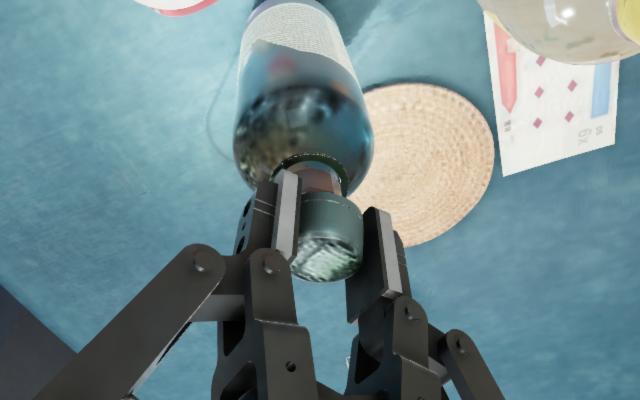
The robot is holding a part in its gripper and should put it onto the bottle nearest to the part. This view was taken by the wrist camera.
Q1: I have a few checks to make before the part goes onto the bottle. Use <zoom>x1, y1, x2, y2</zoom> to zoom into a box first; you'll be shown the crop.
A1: <zoom>230, 150, 390, 310</zoom>
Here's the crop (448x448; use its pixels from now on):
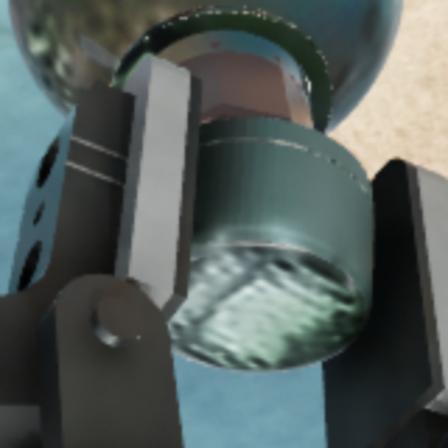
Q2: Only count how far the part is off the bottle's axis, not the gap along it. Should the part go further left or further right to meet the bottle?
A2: left
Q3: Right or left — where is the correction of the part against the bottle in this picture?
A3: Left
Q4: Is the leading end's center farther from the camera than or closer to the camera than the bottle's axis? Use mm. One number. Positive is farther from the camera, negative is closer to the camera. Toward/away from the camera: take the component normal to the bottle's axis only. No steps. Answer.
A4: -3
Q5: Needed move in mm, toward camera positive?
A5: -3 mm
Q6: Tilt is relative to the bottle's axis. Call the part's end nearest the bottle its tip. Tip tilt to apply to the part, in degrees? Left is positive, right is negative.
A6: +9.6°
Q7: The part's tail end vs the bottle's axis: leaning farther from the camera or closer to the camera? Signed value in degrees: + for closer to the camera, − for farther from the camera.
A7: -12.3
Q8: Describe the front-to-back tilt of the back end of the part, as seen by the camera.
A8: Leaning away from the camera
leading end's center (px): (257, 192)
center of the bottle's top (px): (230, 178)
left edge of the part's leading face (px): (143, 192)
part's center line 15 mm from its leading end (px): (249, 289)
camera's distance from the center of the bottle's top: 18.6 cm
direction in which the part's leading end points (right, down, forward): [0.06, -0.75, 0.66]
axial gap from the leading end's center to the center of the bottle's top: 8 mm
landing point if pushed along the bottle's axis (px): (252, 156)
